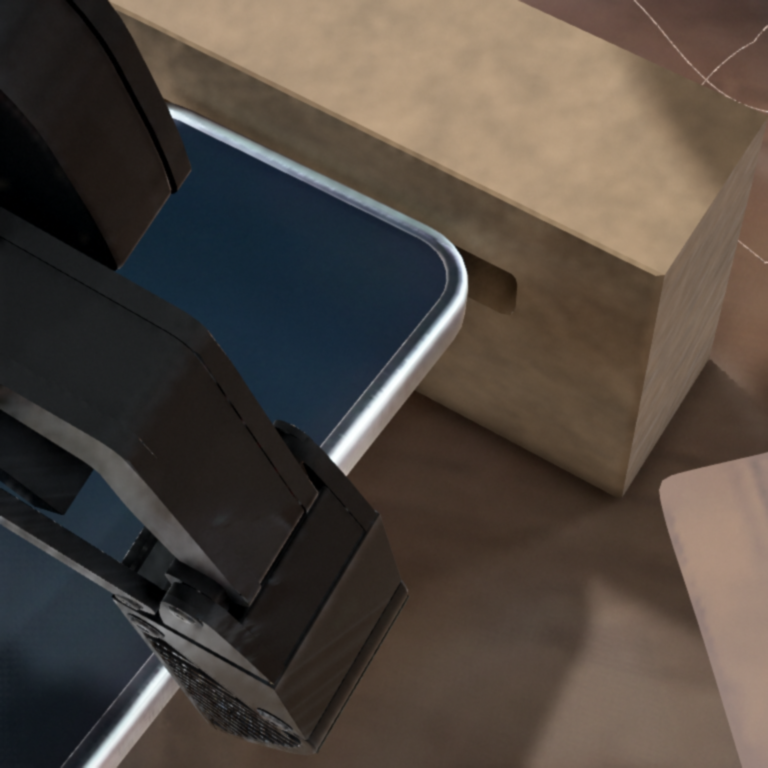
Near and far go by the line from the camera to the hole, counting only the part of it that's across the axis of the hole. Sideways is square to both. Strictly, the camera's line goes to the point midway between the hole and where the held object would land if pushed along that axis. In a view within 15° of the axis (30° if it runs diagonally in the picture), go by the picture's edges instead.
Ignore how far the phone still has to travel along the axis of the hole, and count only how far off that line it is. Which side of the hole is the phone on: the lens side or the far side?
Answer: the lens side
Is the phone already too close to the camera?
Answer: Yes
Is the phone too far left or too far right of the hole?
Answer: left
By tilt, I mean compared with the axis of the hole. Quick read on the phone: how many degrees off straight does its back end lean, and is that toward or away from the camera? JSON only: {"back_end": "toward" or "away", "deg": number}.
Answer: {"back_end": "toward", "deg": 9}
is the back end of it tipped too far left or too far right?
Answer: left
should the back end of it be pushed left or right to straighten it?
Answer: right
